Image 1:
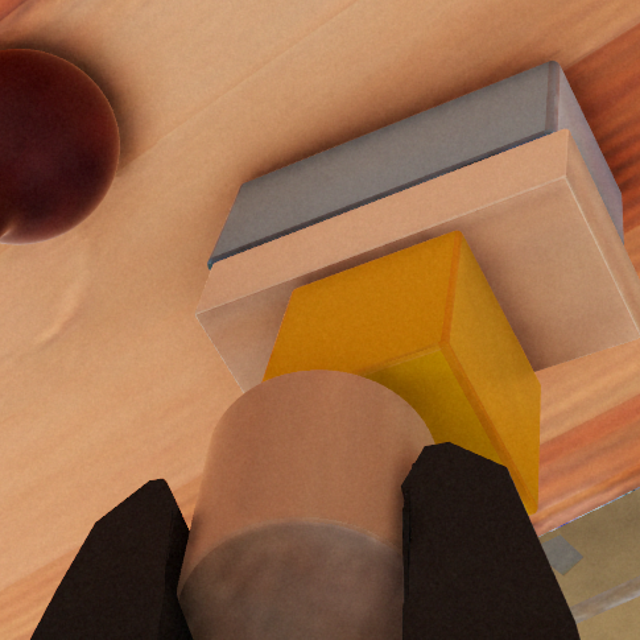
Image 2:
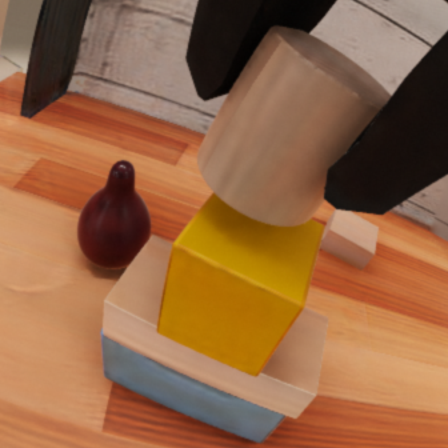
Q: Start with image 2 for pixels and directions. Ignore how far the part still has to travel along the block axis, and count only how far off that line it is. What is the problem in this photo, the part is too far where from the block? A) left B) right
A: A
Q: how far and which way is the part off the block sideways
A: 5.4 mm left
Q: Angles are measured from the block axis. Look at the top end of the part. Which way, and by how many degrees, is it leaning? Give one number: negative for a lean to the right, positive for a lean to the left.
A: -6°
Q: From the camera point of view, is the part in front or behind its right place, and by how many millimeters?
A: Behind, 7.6 mm
